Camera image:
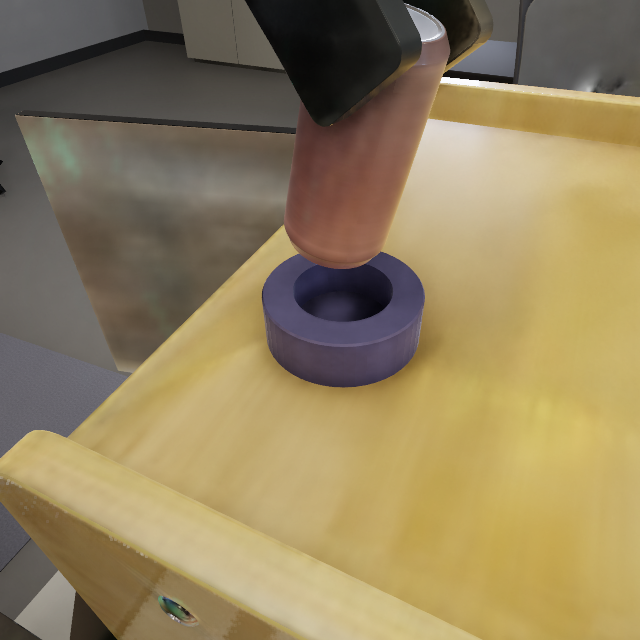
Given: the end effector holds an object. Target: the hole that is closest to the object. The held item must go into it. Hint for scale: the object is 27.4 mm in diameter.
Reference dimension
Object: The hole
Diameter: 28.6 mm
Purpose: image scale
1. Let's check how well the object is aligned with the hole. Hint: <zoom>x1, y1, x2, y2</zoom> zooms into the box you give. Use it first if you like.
<zoom>210, 30, 590, 410</zoom>
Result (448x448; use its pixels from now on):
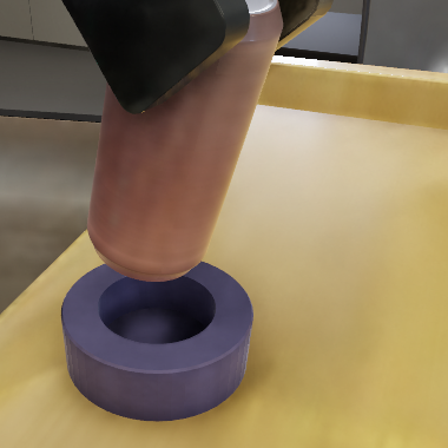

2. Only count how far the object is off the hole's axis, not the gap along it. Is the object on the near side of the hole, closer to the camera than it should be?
No

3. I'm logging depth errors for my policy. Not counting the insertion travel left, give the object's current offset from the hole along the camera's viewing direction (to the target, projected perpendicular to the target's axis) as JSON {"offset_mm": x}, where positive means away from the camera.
{"offset_mm": 1.3}

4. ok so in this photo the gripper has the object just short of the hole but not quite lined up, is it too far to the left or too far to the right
too far to the left

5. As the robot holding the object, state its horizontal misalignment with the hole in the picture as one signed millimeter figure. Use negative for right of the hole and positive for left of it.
+2.7 mm

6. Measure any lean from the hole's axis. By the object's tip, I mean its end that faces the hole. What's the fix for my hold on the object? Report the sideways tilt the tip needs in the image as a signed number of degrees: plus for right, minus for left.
11°

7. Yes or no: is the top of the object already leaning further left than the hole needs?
no

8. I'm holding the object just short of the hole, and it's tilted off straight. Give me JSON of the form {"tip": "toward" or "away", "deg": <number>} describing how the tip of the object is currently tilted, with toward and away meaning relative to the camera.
{"tip": "away", "deg": 7}

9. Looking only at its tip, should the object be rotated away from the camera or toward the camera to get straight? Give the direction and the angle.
Toward the camera, 7°
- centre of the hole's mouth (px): (156, 305)
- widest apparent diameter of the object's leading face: 109 px
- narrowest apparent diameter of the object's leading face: 68 px
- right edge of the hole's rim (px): (215, 305)
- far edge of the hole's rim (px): (156, 271)
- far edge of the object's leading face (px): (146, 213)
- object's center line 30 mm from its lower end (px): (174, 123)
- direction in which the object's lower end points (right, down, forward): [-0.16, 0.65, 0.74]
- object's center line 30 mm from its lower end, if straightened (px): (144, 113)
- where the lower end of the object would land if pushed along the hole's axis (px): (145, 302)
